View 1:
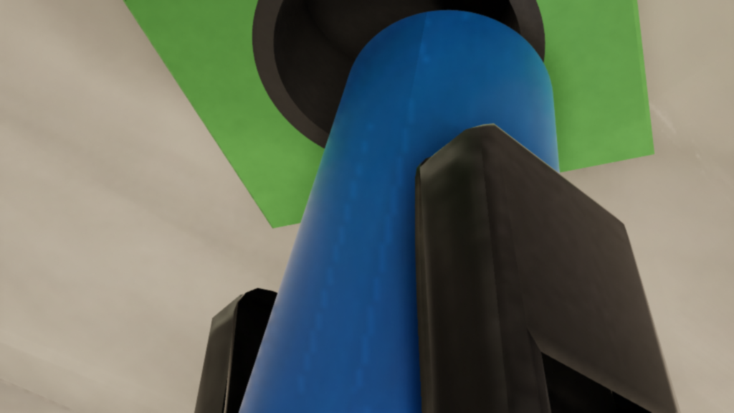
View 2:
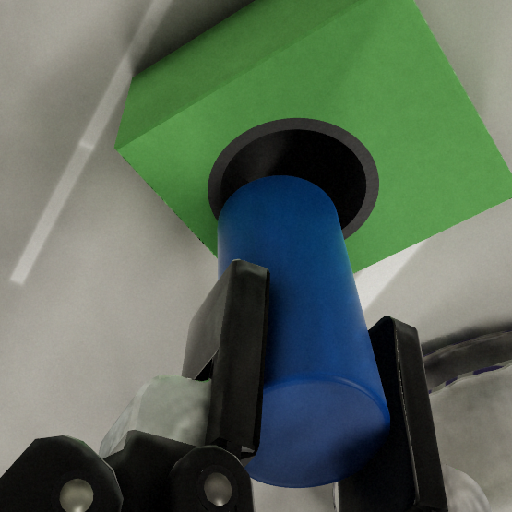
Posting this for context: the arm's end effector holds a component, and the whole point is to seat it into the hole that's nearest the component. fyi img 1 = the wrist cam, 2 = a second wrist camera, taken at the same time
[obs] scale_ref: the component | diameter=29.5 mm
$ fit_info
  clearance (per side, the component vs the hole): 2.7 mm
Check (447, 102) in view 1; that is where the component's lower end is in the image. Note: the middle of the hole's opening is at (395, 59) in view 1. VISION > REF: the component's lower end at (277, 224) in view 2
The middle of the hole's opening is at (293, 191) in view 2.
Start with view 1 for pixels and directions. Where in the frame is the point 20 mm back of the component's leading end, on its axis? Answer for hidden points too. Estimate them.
(436, 192)
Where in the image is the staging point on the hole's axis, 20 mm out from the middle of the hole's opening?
(383, 150)
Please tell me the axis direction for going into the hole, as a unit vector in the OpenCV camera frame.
[0.10, -0.70, 0.70]
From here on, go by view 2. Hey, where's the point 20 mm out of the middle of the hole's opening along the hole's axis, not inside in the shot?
(299, 246)
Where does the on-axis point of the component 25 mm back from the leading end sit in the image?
(286, 293)
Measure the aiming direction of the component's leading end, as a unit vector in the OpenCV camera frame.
[-0.05, -0.50, 0.87]
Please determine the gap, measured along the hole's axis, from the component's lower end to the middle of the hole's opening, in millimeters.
1.7 mm
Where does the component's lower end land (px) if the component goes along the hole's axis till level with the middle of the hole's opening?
(277, 220)
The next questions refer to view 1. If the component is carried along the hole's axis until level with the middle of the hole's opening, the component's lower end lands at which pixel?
(447, 95)
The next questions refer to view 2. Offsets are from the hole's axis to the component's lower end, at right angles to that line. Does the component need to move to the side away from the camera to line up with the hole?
No
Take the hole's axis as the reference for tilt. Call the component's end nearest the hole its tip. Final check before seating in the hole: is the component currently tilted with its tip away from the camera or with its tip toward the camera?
It is tilted with its tip 3.3° away from the camera.
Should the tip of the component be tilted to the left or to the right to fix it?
The tip should be tilted to the right.
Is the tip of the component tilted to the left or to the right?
The tip is tilted to the left.
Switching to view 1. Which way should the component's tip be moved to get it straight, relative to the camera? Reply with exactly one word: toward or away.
toward
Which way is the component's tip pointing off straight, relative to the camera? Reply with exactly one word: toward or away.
away
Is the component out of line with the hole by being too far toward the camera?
No
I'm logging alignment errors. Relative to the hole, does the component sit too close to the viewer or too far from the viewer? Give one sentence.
It sits too far from the viewer.
